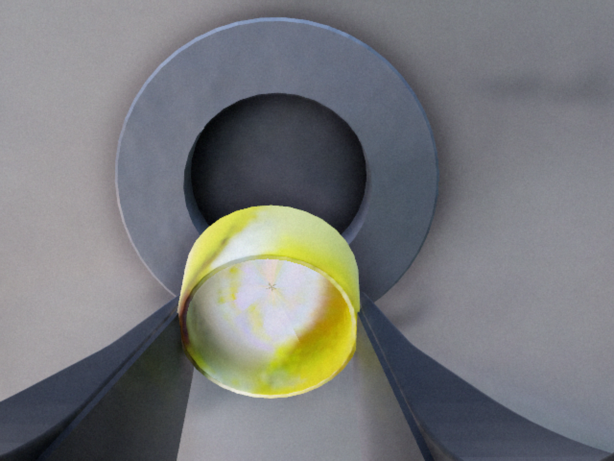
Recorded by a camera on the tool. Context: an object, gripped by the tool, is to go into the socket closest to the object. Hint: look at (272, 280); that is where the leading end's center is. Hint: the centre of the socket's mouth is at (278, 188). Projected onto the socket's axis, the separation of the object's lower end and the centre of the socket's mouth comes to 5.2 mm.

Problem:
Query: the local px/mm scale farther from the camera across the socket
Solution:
4.4

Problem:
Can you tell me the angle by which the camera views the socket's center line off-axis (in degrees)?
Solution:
14.4°

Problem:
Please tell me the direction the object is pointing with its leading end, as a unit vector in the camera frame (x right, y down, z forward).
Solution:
[-0.01, -0.49, 0.87]

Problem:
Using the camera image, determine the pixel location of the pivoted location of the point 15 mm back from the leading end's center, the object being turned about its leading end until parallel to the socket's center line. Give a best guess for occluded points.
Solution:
(270, 309)

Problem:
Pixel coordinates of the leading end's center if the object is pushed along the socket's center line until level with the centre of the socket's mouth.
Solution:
(272, 271)

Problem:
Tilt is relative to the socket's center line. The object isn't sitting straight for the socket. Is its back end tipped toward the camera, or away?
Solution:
Away

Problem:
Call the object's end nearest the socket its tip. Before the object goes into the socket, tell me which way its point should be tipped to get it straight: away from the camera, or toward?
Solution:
Away

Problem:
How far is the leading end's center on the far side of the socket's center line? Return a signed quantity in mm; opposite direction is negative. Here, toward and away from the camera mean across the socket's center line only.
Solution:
20

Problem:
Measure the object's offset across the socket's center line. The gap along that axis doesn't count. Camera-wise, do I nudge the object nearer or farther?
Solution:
nearer
